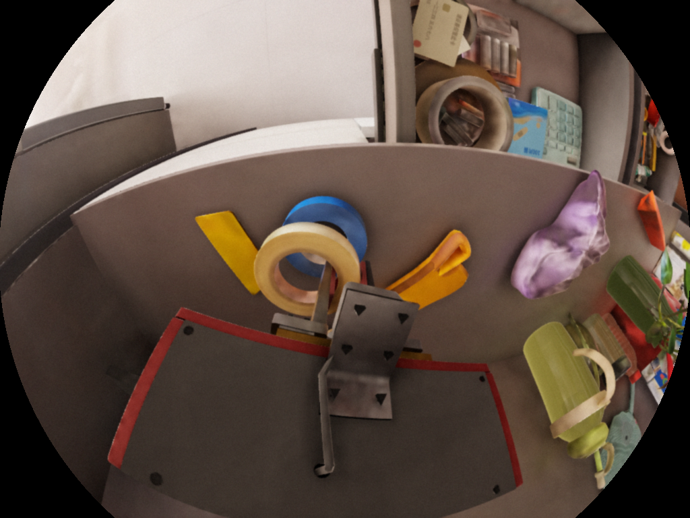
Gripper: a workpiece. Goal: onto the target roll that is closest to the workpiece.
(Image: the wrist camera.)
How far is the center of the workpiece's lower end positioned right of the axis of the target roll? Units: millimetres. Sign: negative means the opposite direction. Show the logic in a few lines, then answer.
Leading end at (308, 268), target roll at (322, 244)
Gap along the axis ≈ 30.3 mm
Pushed straight on, it lands at (313, 245)
Its miss has a component of 8.9 px left
Scale that way ≈ 1.23 px/mm
Offset = 8.9 / 1.23 = 7.2 mm
Answer: -7.2
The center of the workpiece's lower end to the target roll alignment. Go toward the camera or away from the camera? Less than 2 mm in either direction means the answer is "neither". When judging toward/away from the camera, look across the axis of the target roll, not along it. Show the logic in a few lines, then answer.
Leading end at (308, 268), target roll at (322, 244)
Gap along the axis ≈ 30.3 mm
Pushed straight on, it lands at (313, 245)
Its miss has a component of 3.4 px away from the camera
Scale that way ≈ 1.04 px/mm
Offset = 3.4 / 1.04 = 3.3 mm
Answer: Toward
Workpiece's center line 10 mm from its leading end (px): (306, 277)
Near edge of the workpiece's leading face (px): (317, 222)
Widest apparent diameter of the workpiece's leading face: 101 px
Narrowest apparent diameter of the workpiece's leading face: 81 px
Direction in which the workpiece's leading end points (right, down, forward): [0.02, -0.57, 0.82]
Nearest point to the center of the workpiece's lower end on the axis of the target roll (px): (319, 266)
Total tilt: 1°
